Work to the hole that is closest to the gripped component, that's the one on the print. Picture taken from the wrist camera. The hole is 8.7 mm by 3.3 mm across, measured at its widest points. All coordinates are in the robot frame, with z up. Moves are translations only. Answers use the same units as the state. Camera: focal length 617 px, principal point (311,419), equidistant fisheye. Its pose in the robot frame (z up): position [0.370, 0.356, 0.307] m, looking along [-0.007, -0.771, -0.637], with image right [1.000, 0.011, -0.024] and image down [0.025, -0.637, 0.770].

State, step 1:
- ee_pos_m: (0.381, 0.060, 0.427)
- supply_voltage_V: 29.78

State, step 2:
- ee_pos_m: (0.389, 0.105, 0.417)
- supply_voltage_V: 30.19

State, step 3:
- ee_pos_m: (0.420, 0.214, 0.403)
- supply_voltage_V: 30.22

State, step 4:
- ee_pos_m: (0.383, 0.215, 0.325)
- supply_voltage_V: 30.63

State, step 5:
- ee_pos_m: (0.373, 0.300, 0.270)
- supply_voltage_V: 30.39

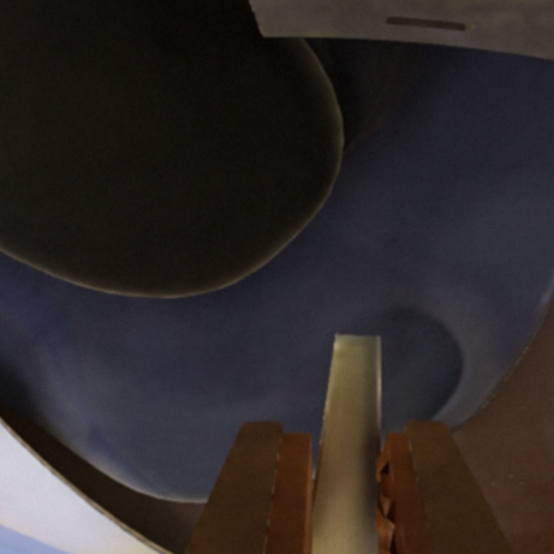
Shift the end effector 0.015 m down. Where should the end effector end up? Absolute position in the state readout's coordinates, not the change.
(0.373, 0.300, 0.255)
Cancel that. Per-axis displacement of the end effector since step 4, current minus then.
(-0.010, 0.085, -0.055)
